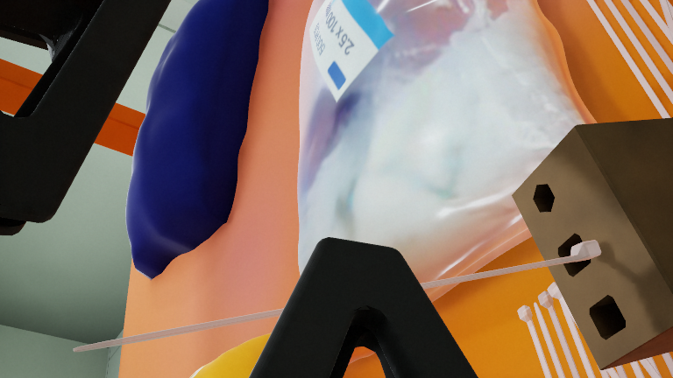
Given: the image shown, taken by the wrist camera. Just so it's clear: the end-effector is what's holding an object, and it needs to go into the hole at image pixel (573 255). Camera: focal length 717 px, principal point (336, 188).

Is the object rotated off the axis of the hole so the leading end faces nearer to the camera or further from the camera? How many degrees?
0 degrees
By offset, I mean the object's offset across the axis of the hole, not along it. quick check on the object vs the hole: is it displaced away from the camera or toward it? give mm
toward the camera, 7.5 mm
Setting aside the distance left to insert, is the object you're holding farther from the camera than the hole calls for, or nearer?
Nearer
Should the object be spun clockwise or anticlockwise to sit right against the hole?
anticlockwise
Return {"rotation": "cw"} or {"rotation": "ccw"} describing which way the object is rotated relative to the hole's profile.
{"rotation": "cw"}
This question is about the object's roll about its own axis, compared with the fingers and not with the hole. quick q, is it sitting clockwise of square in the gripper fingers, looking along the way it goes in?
yes
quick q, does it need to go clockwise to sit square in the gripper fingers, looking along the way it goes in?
no
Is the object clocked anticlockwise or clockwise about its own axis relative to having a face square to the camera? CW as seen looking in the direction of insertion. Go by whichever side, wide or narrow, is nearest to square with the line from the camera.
Anticlockwise
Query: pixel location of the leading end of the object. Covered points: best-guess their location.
(594, 249)
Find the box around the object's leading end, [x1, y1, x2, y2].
[584, 238, 604, 259]
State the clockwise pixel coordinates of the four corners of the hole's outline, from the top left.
(555, 249), (576, 231), (593, 260), (570, 278)
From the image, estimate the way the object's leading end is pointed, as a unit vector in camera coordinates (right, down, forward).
[0.90, -0.10, 0.43]
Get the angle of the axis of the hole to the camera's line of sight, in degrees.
48 degrees
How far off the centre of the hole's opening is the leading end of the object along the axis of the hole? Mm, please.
1.5 mm
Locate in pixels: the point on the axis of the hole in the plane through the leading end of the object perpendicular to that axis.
(568, 256)
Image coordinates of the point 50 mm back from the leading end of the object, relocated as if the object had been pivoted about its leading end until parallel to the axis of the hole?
(372, 287)
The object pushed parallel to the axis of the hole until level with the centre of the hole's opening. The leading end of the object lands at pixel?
(599, 248)
